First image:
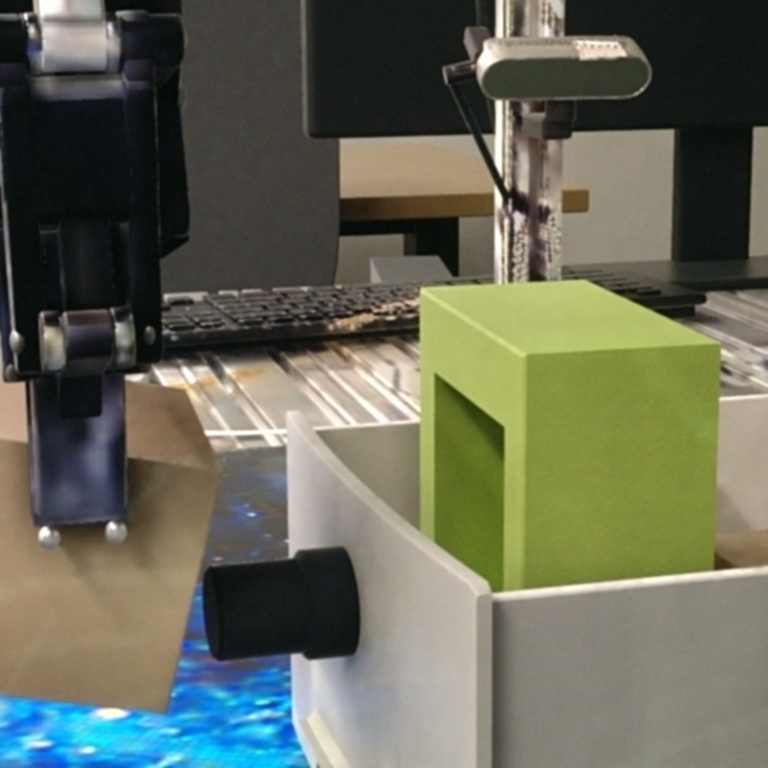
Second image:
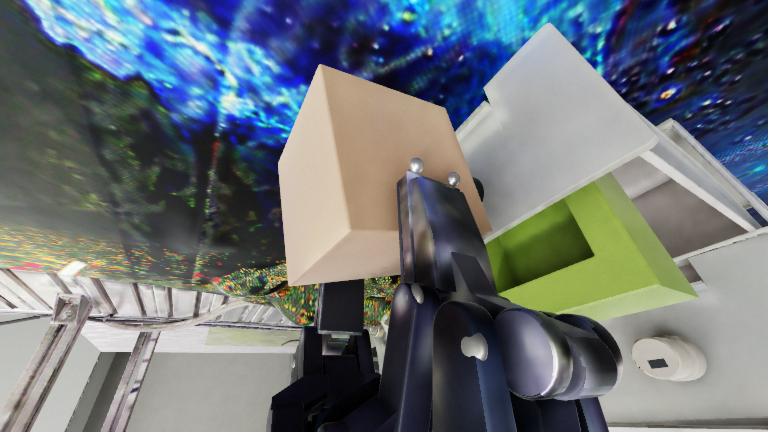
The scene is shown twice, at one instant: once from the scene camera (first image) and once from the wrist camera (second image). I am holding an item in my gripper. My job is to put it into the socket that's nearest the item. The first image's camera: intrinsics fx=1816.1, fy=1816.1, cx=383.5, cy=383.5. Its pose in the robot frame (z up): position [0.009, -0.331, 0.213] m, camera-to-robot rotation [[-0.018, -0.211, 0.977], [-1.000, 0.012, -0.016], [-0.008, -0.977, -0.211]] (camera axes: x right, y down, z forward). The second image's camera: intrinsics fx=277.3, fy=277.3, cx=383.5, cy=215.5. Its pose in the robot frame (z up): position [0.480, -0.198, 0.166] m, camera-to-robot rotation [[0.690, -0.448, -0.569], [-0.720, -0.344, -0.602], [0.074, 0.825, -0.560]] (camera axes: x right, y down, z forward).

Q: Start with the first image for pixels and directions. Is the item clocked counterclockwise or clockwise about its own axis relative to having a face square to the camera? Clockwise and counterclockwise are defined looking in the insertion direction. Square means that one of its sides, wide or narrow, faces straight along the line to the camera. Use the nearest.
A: Clockwise

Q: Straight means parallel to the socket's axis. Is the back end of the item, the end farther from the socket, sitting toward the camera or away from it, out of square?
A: Toward the camera

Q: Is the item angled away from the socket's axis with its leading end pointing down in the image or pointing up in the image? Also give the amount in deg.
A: Down, 12 degrees

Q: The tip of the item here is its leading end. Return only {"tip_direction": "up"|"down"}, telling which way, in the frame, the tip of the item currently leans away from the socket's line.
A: {"tip_direction": "down"}

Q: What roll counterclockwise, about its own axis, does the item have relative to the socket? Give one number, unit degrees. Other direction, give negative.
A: -5
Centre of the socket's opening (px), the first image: (466, 520)
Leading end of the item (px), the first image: (177, 544)
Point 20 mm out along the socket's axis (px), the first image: (387, 526)
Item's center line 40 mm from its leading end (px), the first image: (7, 522)
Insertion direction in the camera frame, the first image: [0.97, -0.06, 0.23]
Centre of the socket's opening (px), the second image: (516, 229)
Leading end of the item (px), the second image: (422, 197)
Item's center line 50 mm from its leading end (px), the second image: (324, 188)
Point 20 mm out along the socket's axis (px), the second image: (494, 221)
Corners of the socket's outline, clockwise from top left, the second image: (467, 213), (543, 159), (595, 256), (491, 296)
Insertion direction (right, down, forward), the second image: [0.85, 0.24, 0.46]
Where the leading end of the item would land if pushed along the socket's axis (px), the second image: (516, 229)
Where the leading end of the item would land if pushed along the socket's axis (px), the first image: (467, 522)
